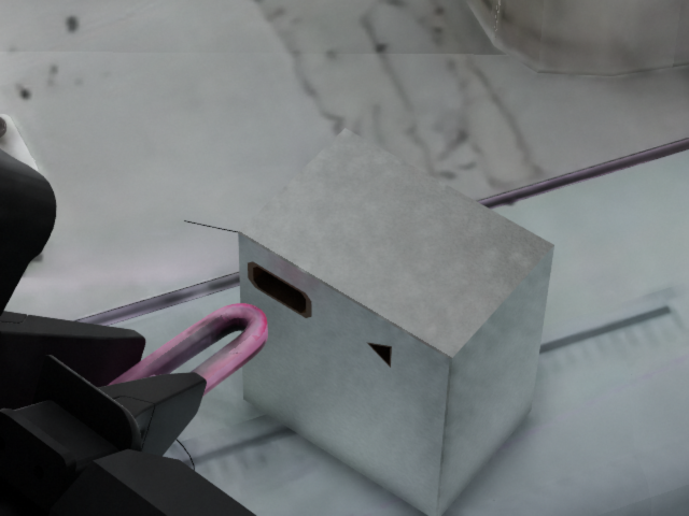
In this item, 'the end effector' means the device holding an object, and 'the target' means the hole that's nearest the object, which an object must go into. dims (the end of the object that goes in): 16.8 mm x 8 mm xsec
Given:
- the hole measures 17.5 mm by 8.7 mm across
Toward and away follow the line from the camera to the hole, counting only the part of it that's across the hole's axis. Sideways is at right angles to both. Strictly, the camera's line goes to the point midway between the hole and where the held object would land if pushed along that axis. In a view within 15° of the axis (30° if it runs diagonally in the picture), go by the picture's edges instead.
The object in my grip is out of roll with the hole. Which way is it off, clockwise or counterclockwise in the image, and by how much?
Counterclockwise, by 5°.
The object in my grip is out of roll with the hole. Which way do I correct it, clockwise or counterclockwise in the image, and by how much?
Clockwise, by 5°.
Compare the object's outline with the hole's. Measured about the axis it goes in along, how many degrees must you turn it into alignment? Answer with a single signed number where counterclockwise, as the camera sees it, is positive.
-5 degrees
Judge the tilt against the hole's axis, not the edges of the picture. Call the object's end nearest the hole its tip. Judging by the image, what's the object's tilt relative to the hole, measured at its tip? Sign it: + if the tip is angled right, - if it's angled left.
7°
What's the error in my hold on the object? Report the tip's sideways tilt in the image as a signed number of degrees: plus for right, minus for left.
7°
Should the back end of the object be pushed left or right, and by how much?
Right, 7°
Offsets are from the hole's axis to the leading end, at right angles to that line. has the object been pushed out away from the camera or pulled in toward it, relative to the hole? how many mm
pushed out away from the camera, 1.3 mm
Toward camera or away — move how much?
1.3 mm toward the camera.
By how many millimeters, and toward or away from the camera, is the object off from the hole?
1.3 mm away from the camera.
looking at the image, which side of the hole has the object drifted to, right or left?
right
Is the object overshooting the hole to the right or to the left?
right
